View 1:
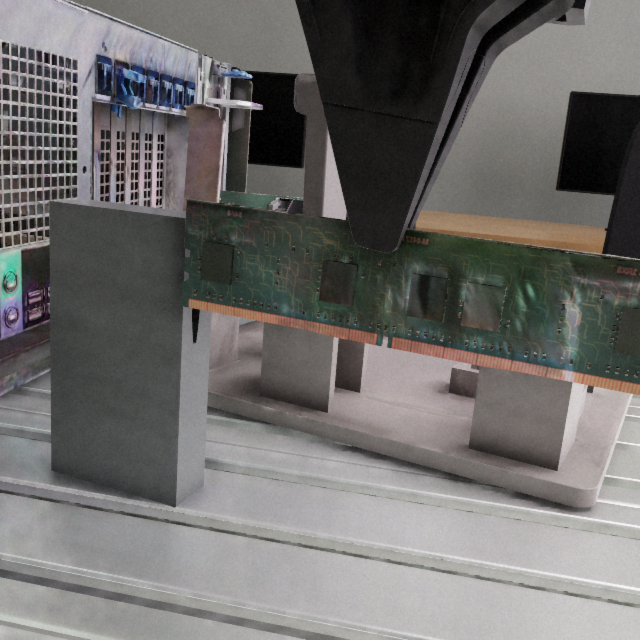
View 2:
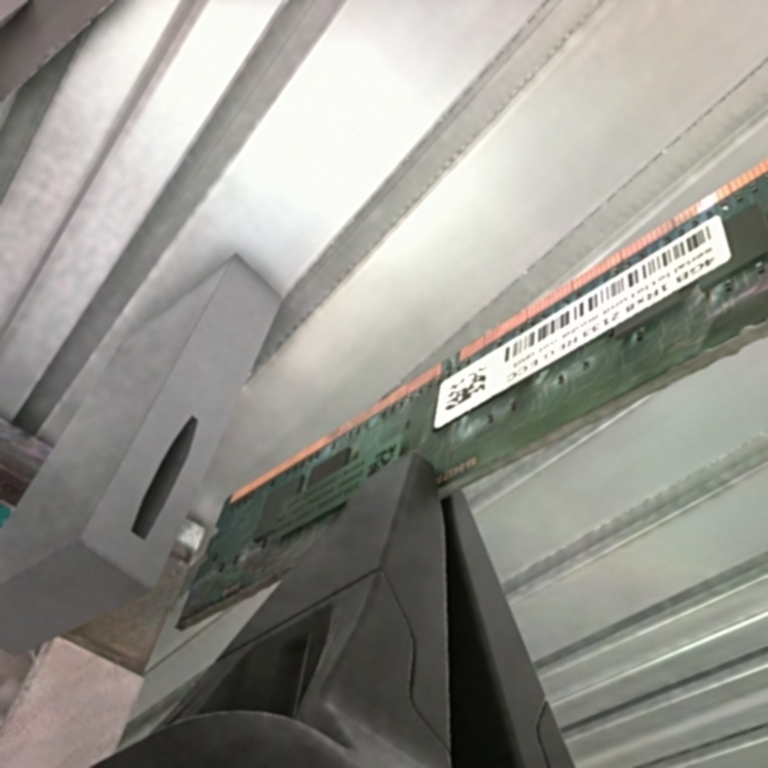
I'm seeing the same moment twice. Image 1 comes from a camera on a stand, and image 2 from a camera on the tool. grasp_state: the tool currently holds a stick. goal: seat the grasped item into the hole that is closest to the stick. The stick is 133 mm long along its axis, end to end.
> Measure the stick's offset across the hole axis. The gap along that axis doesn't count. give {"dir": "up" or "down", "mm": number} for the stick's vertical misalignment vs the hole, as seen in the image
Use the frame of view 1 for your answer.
{"dir": "up", "mm": 11.1}
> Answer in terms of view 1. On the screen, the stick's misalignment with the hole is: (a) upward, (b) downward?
(a) upward
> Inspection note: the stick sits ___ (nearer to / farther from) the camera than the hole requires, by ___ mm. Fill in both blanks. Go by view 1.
Nearer to, 15.7 mm
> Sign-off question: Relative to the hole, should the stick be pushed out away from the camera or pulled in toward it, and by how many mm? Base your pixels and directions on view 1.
Out away from the camera, 15.7 mm
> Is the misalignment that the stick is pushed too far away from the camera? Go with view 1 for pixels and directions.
No
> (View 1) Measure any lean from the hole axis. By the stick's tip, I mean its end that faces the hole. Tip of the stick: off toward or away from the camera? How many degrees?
Toward, 2°
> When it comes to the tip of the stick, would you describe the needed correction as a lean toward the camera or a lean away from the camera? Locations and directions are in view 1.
Away
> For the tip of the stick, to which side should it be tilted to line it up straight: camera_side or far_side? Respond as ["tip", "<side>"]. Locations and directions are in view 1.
["tip", "far_side"]
